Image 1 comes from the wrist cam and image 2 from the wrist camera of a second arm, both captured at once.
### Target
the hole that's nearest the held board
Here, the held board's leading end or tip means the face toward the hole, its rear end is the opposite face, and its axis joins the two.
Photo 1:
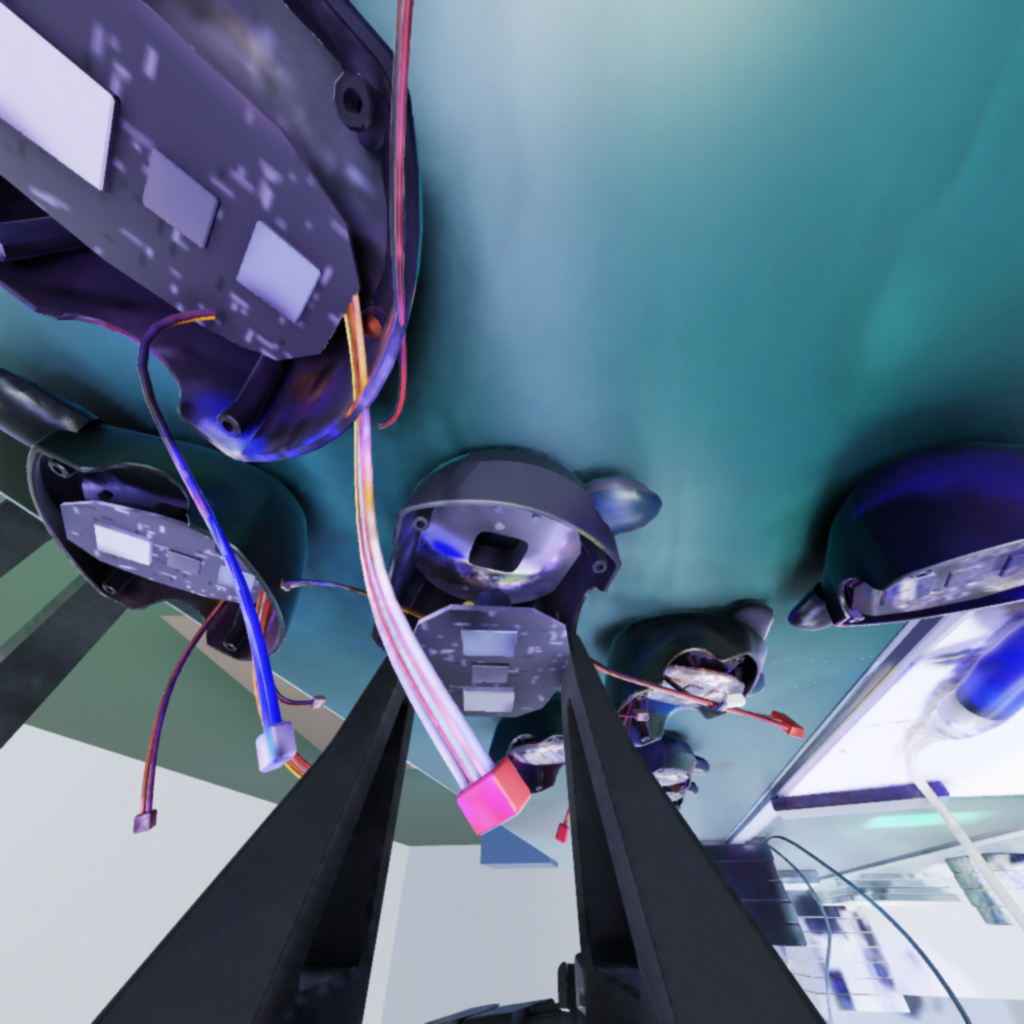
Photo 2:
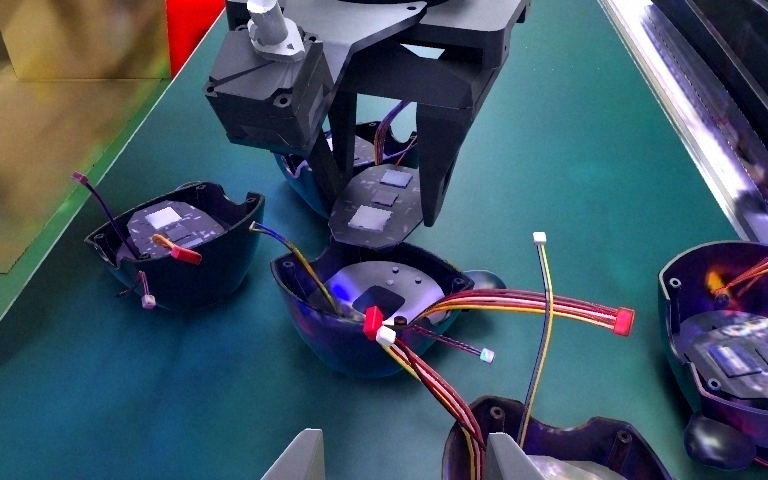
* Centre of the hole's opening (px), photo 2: [378, 302]
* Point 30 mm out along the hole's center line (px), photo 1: [494, 620]
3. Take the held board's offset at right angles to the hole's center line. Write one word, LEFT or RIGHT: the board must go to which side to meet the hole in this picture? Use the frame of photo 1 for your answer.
RIGHT
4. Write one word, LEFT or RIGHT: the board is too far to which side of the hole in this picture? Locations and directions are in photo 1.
LEFT
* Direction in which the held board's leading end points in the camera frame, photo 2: [0.00, 0.79, 0.61]
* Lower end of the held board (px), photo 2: [382, 246]
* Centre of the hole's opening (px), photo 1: [497, 553]
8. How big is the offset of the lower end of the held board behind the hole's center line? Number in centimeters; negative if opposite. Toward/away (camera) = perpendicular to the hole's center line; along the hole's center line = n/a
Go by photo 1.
-0.90
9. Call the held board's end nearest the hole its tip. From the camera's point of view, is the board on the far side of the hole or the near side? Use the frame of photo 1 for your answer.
The near side
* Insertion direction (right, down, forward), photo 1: [0.01, -0.67, 0.74]
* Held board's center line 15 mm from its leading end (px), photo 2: [382, 220]
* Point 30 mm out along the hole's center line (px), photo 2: [377, 254]
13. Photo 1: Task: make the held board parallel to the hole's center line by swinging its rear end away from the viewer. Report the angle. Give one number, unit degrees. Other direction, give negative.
0
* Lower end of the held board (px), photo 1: [492, 598]
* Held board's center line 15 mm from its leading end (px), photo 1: [491, 641]
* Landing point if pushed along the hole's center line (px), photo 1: [496, 537]
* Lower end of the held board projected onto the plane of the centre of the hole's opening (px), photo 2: [383, 291]
